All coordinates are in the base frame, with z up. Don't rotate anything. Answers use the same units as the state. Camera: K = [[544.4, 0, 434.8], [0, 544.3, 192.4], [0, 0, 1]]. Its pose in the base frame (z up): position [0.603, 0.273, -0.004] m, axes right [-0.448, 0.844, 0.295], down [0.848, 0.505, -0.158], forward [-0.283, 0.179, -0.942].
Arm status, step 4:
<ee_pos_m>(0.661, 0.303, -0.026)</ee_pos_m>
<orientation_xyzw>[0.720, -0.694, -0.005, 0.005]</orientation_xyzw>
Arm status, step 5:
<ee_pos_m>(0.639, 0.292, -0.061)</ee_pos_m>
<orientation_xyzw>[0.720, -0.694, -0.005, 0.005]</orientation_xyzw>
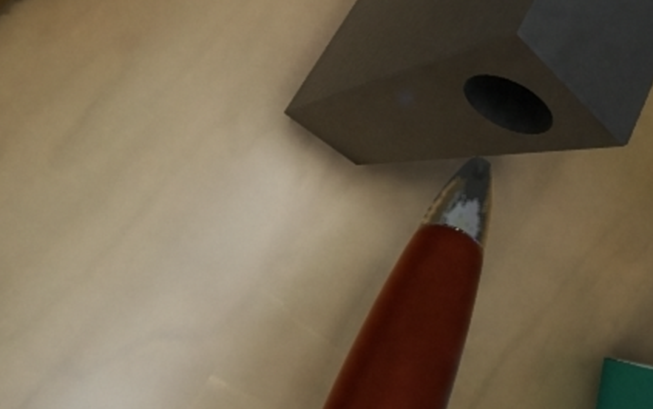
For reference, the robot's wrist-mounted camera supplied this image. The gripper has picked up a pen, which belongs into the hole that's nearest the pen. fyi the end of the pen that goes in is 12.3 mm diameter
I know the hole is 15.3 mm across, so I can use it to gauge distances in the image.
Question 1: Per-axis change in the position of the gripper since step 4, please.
(-0.022, -0.011, -0.035)

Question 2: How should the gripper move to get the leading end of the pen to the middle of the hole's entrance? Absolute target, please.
(0.628, 0.292, -0.061)
